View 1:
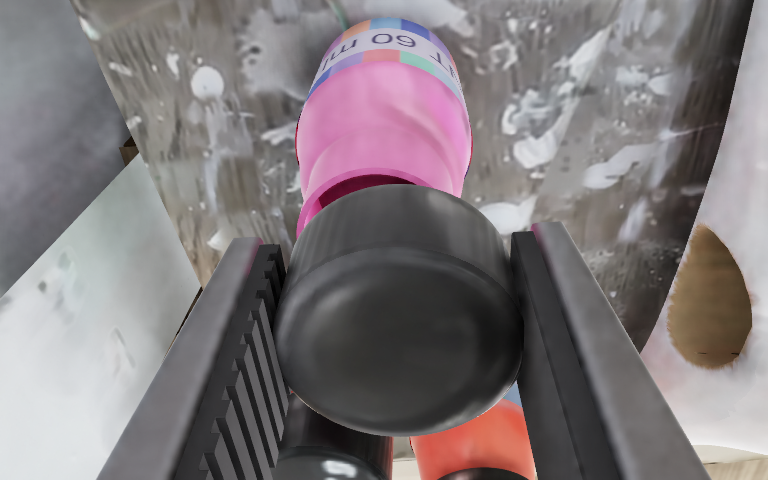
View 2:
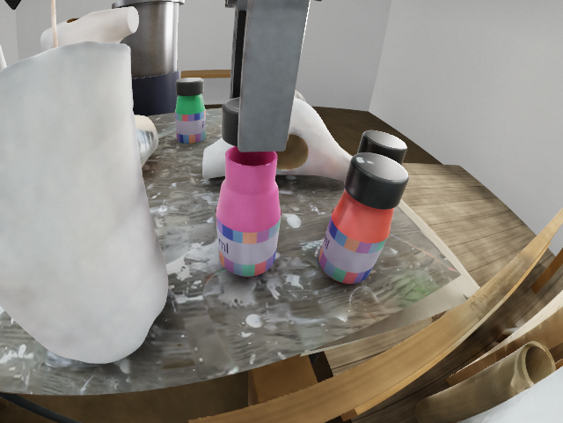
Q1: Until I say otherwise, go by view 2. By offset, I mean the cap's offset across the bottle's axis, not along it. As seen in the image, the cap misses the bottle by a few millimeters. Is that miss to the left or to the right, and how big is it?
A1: To the right, 1.2 mm
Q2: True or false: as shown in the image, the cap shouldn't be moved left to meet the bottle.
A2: False
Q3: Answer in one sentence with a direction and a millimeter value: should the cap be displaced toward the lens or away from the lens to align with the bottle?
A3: It should be displaced 4.2 mm toward the lens.
